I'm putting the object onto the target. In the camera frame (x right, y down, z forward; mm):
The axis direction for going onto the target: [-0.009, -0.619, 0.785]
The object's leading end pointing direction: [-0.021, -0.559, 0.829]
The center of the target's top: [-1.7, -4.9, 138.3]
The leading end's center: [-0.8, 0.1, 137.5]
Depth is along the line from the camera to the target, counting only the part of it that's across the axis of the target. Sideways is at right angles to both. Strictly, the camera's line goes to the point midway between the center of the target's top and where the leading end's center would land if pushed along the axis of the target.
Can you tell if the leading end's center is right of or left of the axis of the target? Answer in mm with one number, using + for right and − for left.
+0.9
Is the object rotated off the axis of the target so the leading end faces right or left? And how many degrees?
left, 1°
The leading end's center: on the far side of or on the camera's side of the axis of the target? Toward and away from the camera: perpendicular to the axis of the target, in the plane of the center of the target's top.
far side
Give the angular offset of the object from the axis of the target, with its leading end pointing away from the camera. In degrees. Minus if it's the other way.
+4
